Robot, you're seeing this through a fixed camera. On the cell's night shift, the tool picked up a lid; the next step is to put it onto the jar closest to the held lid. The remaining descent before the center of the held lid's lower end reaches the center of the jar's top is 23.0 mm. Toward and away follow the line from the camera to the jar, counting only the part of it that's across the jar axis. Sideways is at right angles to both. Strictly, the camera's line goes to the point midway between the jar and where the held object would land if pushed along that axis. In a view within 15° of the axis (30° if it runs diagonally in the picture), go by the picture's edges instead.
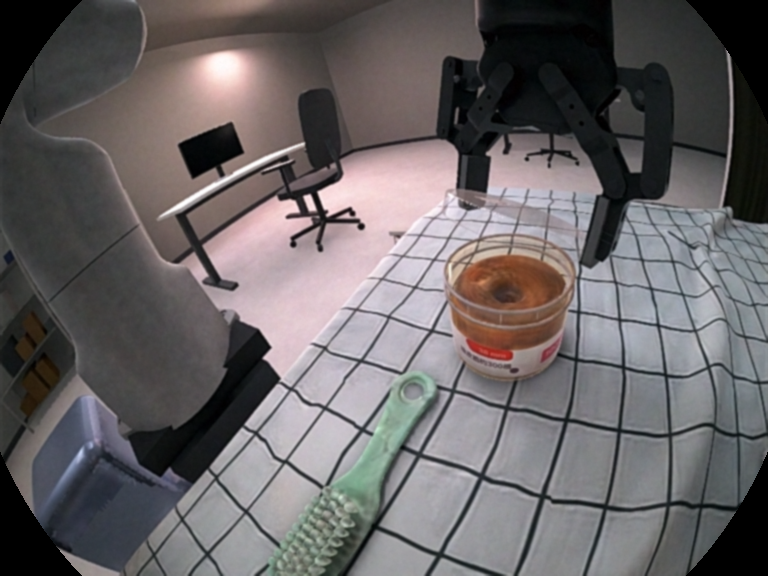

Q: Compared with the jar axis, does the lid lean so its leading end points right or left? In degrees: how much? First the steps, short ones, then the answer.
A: Leading end at x=513, y=229
10 mm back along its center line: x=518, y=212
If it were straight, that would be at x=512, y=213
The difference has a component of 5.6 px right
At about 1.75 px/mm, that's 5.6 / 1.75 = 3.2 mm
Its top leans asin(3.2 / 10) = 19° that way, so its leading end points left
=> 19° left

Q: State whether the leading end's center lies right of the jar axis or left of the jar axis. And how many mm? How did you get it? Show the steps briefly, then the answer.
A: Leading end at x=513, y=229, jar at x=509, y=265
Gap along the axis ≈ 23.0 mm
Pushed straight on, it lands at x=513, y=262
Its miss has a component of 4.6 px right
Scale that way ≈ 1.6 px/mm
Offset = 4.6 / 1.6 = 2.9 mm
=> 2.9 mm right

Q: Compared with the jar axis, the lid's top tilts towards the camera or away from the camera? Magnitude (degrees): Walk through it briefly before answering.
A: If it were straight, the lid would be seen about 63° from end-on
It's seen about 80° from end-on
Its top leans 80 - 63 = 17° away from the camera, so its leading end points towards the camera
=> 17° away

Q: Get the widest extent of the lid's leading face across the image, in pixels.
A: 149

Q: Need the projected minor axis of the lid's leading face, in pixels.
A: 28

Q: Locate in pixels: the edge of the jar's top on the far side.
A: x=509, y=232

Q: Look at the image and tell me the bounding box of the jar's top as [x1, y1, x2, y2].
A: [442, 232, 575, 312]

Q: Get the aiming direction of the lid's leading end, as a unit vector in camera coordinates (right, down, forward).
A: [-0.15, 0.87, 0.47]
